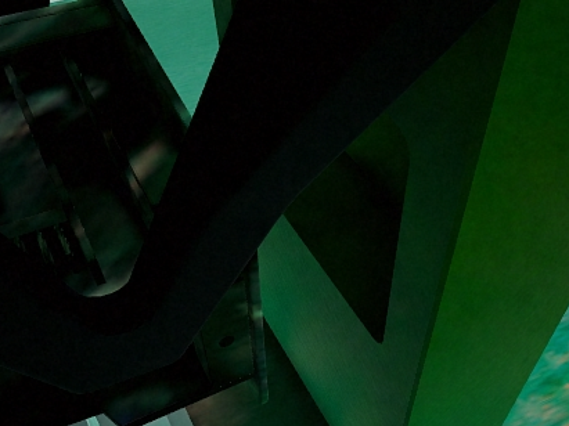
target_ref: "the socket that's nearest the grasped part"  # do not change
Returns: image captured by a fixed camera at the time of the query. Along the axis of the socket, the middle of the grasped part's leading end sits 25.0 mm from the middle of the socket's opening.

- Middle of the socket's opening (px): (307, 155)
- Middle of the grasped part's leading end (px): (192, 207)
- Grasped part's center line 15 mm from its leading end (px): (107, 235)
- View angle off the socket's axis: 70.3°
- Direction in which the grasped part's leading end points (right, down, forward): [0.87, -0.37, 0.32]
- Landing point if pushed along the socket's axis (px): (318, 161)
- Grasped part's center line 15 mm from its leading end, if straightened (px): (108, 238)
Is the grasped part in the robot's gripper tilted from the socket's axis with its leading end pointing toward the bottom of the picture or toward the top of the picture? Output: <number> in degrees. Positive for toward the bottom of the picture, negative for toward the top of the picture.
1.8
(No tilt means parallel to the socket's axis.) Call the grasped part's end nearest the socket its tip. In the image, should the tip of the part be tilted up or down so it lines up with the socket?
up
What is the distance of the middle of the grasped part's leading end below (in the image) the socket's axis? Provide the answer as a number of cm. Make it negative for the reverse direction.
0.17
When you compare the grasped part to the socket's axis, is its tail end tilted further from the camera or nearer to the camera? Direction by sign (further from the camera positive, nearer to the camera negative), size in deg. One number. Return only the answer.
-1.0
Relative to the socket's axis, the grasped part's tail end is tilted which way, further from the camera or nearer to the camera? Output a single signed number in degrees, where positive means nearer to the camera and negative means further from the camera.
1.0
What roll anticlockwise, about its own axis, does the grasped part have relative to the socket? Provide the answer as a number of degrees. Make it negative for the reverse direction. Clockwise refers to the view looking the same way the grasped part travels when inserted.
-1.0
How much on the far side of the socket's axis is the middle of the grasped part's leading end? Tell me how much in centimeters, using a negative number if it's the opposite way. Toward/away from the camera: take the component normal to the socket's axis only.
-0.48
